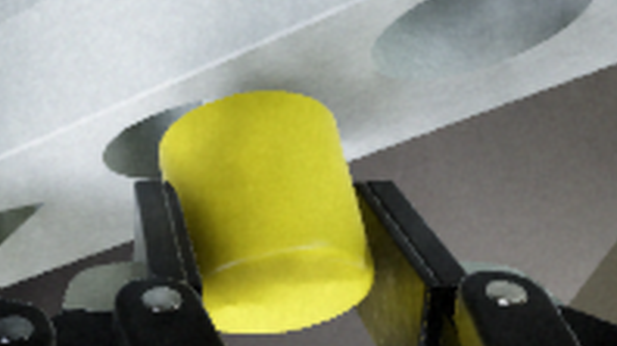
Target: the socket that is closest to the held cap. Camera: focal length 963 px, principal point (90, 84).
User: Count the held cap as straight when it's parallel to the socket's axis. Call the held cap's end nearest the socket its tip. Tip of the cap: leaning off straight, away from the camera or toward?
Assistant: Away

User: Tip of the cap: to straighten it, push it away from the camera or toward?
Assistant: Toward

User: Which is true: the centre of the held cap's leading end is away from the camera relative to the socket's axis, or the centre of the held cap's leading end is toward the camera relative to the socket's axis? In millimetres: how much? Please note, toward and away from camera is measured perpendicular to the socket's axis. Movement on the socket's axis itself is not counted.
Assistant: Toward, 3.8 mm

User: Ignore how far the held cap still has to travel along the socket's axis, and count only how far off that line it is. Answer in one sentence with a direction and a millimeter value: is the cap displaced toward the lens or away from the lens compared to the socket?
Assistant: It is displaced 3.8 mm toward the lens.

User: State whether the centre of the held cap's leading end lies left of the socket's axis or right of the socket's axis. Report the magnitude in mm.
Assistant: Right, 8.5 mm

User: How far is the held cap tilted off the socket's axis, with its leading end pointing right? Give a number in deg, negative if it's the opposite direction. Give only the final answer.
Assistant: 3

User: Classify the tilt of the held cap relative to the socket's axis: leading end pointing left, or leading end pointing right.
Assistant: Right
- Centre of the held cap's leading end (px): (247, 142)
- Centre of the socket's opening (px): (197, 141)
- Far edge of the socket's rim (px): (207, 172)
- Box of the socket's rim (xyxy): [102, 96, 292, 179]
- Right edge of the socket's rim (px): (293, 117)
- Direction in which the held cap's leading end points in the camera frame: [-0.07, -0.80, 0.60]
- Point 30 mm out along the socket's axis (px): (237, 302)
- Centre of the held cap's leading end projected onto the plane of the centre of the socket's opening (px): (241, 122)
